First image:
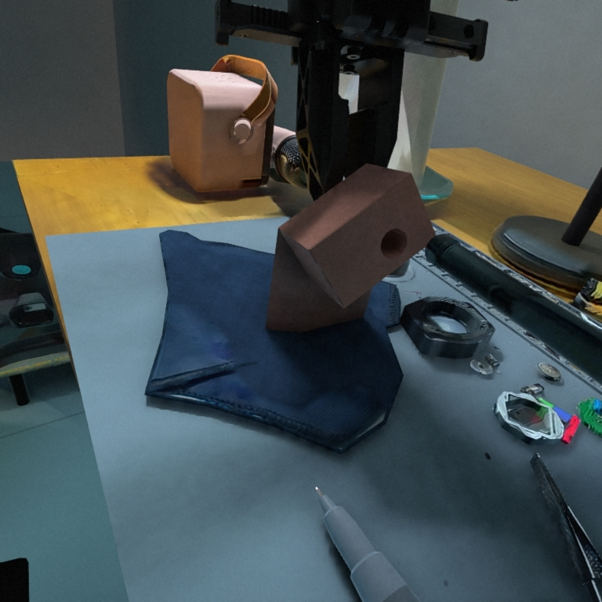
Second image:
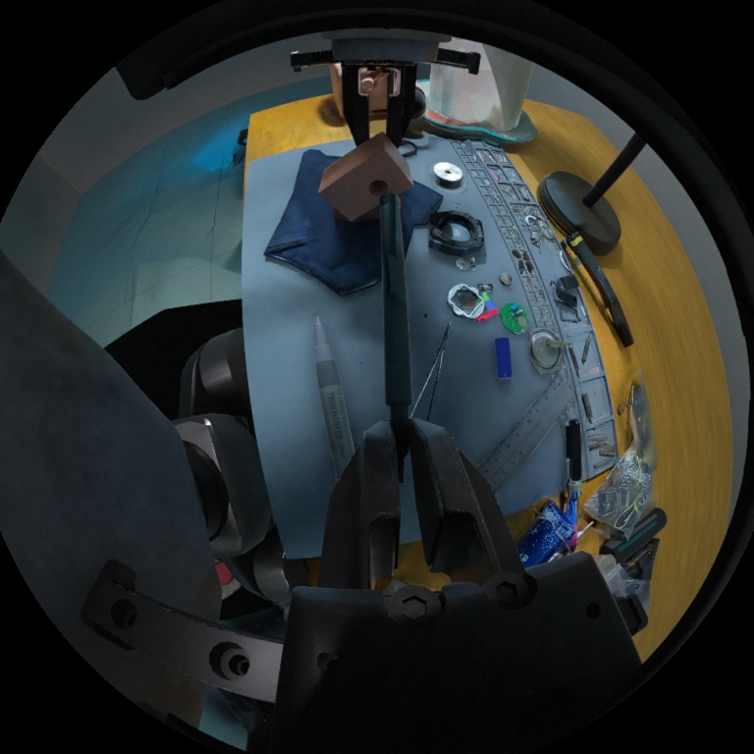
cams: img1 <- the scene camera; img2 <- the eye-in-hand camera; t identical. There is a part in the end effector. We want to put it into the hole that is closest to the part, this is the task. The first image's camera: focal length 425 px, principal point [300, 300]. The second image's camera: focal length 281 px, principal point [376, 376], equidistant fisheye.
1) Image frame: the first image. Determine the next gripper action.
Tilt the part's back end 7° toward the top of the picture and 3° toward the viewer, pivoting on its leading end. Shift the part 5.2 mm toward the bottom of the picture and 3.6 mm toward the viewer. Then guide it straight in.
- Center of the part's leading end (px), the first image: [437, 247]
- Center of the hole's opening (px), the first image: [394, 243]
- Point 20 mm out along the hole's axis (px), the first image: [425, 259]
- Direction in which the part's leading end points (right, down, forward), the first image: [-0.35, -0.50, 0.79]
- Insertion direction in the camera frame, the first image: [-0.36, -0.38, 0.85]
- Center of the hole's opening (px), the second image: [378, 188]
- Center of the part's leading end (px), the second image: [389, 199]
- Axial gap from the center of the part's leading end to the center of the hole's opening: 18.4 mm
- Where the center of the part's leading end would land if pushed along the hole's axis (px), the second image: [387, 183]
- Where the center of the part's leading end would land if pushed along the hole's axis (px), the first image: [406, 234]
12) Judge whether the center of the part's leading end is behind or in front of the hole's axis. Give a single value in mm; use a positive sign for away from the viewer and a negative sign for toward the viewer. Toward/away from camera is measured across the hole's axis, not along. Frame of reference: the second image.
-3.2
